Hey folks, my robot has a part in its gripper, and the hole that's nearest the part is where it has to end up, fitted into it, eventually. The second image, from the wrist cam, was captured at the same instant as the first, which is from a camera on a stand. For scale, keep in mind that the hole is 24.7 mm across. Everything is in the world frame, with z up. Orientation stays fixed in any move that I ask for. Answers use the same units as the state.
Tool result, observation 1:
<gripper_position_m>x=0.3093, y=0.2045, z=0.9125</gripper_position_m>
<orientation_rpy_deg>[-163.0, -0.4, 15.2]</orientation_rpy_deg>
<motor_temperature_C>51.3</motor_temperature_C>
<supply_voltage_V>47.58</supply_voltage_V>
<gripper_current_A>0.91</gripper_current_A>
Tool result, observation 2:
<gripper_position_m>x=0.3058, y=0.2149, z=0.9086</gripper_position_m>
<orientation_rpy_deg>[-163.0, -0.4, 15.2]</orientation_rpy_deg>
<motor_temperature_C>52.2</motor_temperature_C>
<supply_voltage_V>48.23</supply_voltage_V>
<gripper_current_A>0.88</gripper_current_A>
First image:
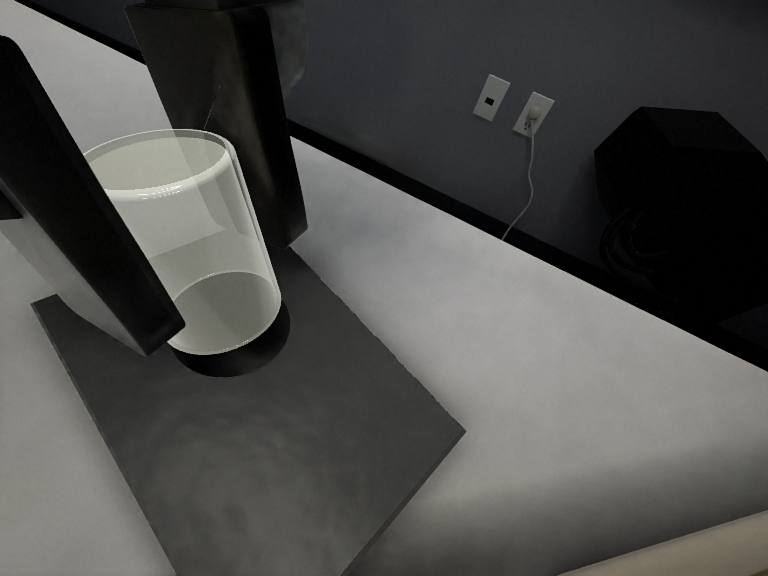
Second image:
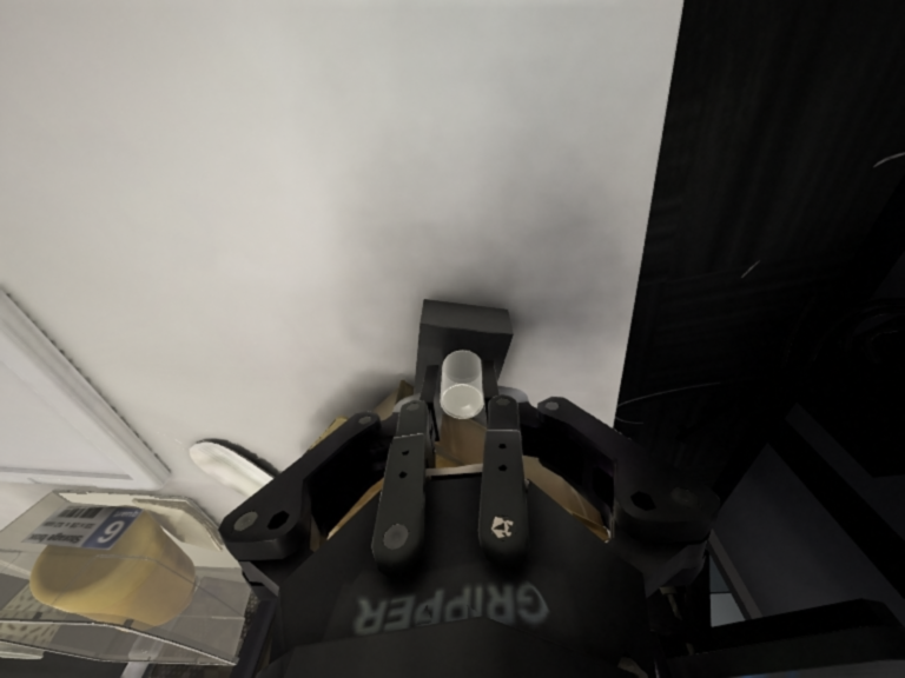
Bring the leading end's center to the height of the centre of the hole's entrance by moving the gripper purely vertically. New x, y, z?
x=0.3058, y=0.2149, z=0.9038
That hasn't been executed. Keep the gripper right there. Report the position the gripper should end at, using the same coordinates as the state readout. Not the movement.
x=0.3058, y=0.2149, z=0.9086
